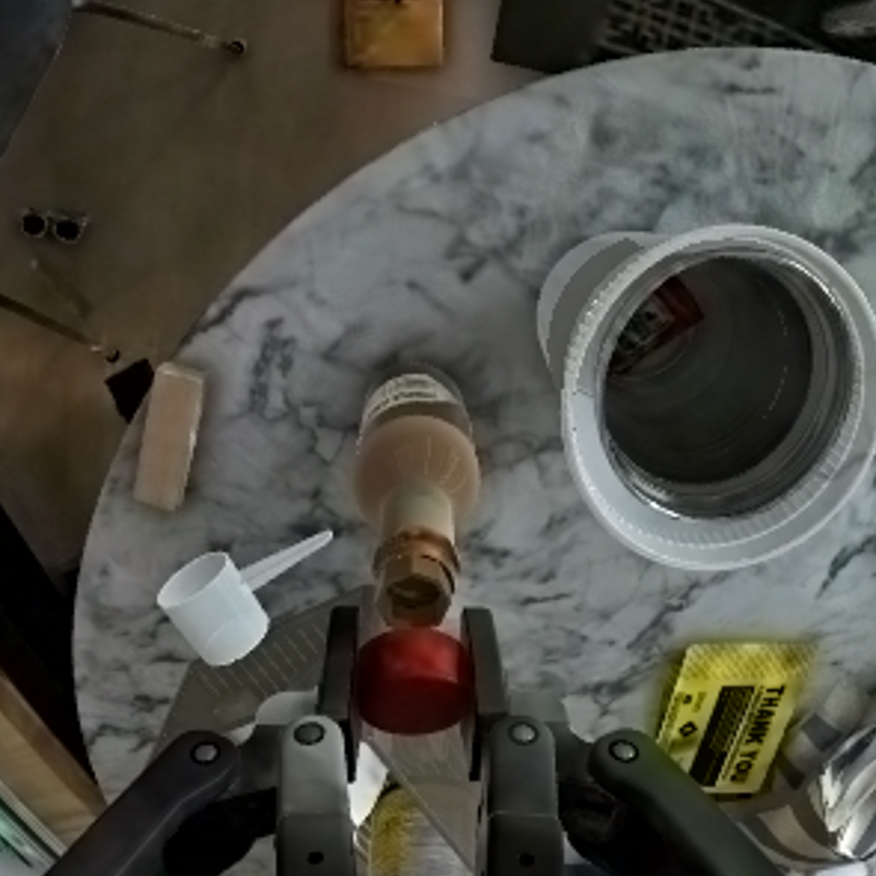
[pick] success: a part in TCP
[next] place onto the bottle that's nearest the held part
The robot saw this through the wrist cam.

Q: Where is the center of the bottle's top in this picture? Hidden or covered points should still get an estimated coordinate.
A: (412, 604)
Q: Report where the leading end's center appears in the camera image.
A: (411, 661)
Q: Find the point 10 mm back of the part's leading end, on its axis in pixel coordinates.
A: (410, 697)
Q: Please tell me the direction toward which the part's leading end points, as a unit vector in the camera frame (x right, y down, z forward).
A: [0.04, -0.75, 0.66]
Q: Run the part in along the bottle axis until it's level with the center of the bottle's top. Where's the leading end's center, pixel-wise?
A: (412, 575)
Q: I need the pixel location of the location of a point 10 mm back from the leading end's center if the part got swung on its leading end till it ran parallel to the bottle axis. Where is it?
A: (410, 690)
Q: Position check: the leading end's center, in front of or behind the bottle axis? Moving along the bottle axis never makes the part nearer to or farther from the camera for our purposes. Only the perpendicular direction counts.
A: In front
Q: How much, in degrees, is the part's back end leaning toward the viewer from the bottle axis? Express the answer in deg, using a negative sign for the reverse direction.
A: -13
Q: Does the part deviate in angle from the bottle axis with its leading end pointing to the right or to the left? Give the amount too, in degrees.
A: 0°
